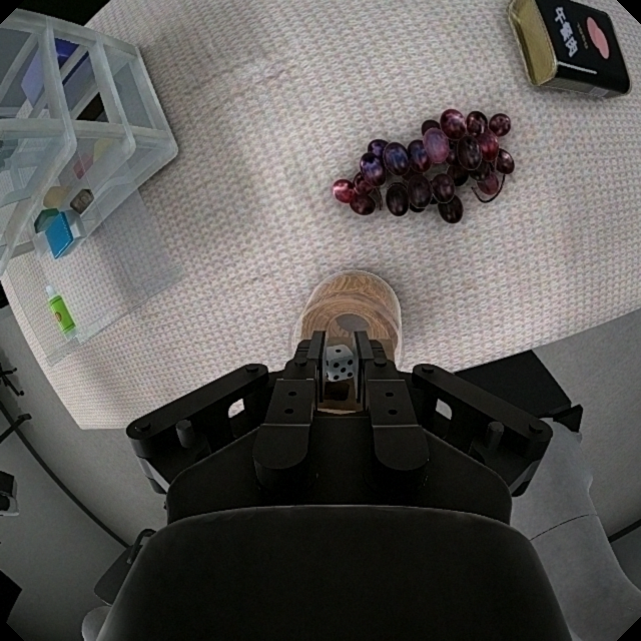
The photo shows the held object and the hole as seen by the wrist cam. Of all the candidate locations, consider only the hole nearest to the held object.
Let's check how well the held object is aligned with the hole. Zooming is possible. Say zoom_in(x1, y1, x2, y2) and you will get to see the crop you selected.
zoom_in(280, 330, 390, 440)
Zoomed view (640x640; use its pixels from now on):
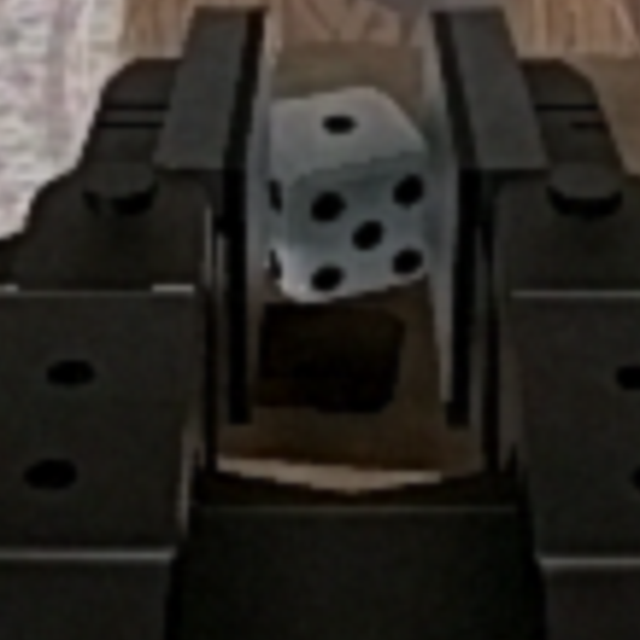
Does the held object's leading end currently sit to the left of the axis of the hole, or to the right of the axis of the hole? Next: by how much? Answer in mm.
Right, 2 mm
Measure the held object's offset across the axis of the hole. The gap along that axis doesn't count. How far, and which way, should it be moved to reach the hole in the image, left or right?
2 mm left
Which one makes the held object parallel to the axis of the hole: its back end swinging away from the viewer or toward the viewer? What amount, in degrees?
Away, 0.5 degrees
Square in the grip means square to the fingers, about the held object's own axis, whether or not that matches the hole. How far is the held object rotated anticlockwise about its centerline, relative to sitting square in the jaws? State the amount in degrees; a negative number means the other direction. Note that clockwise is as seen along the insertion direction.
+20.7
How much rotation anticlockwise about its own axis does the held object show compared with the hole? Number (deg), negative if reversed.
+27.5
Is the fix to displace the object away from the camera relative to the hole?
No
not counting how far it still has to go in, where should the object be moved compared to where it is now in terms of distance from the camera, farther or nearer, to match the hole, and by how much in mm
nearer, 10 mm
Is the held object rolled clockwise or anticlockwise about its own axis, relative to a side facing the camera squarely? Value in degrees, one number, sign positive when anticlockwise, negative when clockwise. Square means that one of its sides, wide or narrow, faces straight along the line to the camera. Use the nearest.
+20.8
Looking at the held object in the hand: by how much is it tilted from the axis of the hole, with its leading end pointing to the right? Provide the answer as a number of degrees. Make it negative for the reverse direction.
-0.2
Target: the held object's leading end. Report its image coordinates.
[338, 259]
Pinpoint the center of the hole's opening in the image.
[314, 355]
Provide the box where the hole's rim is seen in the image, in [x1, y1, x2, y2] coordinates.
[213, 300, 407, 415]
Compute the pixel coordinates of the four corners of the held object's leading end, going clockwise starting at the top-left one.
[243, 234], [379, 206], [437, 285], [291, 317]
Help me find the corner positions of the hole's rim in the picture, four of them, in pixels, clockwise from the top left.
[243, 300], [407, 312], [391, 415], [213, 401]
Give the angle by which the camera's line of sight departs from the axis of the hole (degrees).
52.4 degrees
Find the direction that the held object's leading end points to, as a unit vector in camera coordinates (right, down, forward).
[0.02, 0.91, 0.42]
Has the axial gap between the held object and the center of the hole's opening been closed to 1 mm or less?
No
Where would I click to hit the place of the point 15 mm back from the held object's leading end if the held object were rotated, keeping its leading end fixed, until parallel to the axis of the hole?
[338, 125]
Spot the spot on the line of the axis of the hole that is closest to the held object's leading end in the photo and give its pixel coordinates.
[313, 317]
